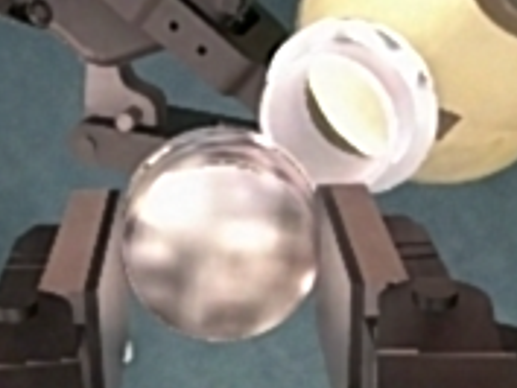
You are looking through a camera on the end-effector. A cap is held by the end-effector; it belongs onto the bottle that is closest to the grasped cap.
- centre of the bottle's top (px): (326, 125)
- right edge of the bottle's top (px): (397, 136)
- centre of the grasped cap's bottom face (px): (220, 220)
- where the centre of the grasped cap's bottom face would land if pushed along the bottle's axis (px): (311, 146)

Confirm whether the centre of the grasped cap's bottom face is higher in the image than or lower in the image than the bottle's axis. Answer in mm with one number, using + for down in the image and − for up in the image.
+4.2

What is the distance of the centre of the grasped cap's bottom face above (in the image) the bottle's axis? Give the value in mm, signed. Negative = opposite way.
-4.2
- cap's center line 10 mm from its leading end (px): (220, 246)
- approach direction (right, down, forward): [0.43, -0.32, 0.84]
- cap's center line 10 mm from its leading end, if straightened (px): (188, 247)
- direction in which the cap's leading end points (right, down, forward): [-0.01, -0.30, 0.96]
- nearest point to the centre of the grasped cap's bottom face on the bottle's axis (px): (237, 196)
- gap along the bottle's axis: 35.1 mm

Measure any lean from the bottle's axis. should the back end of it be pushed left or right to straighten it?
left

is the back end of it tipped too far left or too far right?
right

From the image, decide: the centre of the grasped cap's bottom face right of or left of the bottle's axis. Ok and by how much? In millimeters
left, 2.7 mm

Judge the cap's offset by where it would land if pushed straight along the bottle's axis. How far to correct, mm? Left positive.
-2.7 mm
